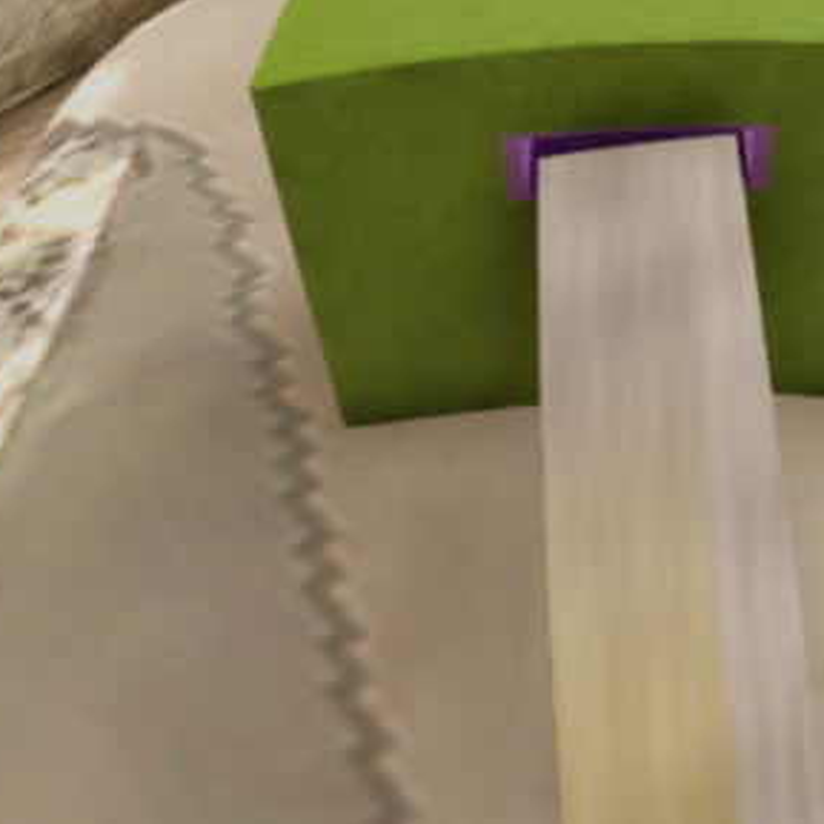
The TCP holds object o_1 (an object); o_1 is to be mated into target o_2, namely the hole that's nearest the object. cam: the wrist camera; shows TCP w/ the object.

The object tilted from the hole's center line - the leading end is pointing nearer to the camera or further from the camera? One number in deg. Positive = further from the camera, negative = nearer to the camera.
-13.4
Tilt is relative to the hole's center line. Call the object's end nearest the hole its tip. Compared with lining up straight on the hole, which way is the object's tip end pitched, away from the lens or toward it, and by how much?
Toward the lens, 13.4°
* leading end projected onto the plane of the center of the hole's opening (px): (638, 133)
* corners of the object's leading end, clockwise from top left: (537, 157), (735, 132), (737, 160), (544, 183)
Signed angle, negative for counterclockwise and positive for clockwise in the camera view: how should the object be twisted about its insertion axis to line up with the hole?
5.3°
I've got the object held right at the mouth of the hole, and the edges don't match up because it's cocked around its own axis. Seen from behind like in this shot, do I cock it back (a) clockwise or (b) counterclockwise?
a
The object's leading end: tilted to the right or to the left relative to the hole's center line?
left
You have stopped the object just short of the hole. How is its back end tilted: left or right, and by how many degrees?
Right, 2.5°
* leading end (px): (638, 156)
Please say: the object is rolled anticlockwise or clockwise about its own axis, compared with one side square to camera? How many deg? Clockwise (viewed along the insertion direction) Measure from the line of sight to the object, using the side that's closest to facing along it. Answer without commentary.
3.1° anticlockwise
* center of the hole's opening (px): (637, 160)
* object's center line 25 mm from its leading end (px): (649, 318)
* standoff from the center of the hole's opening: 6 mm
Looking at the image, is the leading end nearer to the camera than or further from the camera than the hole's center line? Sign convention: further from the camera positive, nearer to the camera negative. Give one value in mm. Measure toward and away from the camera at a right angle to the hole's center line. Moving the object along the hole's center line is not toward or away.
-4
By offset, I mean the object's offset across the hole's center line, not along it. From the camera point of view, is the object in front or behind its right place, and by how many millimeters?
In front, 4 mm
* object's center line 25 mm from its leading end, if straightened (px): (638, 281)
